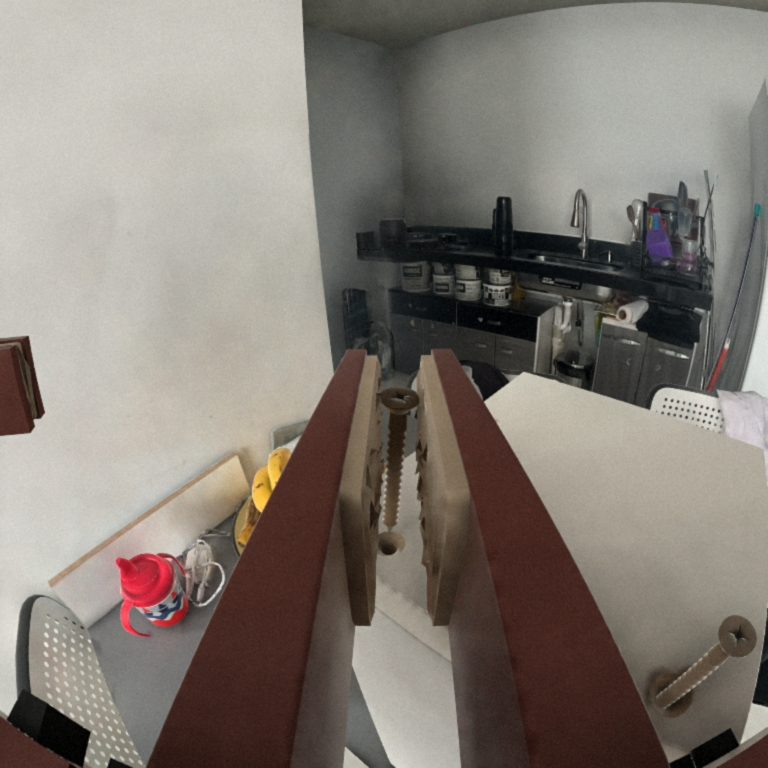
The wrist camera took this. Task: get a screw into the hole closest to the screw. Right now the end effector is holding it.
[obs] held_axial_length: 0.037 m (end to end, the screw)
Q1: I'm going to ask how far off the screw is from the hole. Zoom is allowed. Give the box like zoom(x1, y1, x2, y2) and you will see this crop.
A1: zoom(300, 420, 460, 580)
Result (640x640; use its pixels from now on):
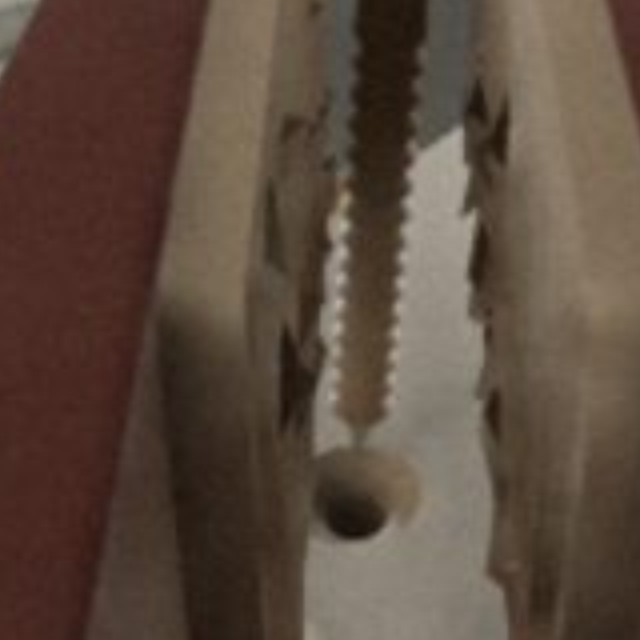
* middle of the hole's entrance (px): (354, 494)
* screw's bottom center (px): (356, 457)
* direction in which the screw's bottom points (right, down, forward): [-0.04, 0.88, 0.46]
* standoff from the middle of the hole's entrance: 1.2 mm
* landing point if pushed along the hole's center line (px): (357, 470)
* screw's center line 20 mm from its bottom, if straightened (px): (333, 189)
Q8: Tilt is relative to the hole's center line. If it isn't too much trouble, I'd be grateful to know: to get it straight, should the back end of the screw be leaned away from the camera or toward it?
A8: Away
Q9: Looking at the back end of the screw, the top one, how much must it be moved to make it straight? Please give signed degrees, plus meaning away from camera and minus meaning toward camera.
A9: +2°
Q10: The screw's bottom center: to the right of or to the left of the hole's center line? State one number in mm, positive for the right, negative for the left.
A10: 0.3
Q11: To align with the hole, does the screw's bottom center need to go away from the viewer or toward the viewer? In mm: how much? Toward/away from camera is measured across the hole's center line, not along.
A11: 1.8 mm toward
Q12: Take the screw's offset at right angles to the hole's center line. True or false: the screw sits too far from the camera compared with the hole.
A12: True
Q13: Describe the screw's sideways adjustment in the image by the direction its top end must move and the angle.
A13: Left, 6°
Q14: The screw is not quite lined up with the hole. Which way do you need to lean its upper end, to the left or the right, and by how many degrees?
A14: To the left, 6°
